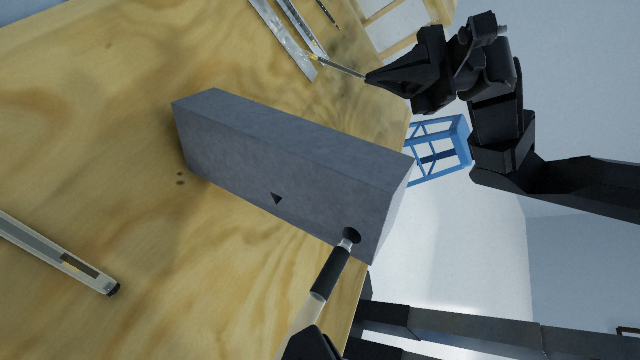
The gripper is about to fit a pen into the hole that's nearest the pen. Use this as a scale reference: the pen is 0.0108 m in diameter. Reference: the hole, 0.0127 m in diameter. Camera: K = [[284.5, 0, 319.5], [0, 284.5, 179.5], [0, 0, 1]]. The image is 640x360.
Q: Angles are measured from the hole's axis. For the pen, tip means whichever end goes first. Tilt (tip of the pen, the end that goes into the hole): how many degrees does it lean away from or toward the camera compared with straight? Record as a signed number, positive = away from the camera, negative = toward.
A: -9.9°

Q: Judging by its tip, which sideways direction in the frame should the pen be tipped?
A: Right

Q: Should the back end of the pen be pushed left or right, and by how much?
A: Left, 5.6°

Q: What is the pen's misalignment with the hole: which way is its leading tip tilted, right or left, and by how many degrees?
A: Left, 5.6 degrees

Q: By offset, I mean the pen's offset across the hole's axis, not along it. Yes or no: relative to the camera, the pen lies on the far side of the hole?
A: Yes

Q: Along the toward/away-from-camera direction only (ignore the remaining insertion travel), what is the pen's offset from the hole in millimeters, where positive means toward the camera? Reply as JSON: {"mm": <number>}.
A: {"mm": -6}

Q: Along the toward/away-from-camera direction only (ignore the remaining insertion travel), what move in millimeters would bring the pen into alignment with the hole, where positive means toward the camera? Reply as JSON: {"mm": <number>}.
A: {"mm": 6}
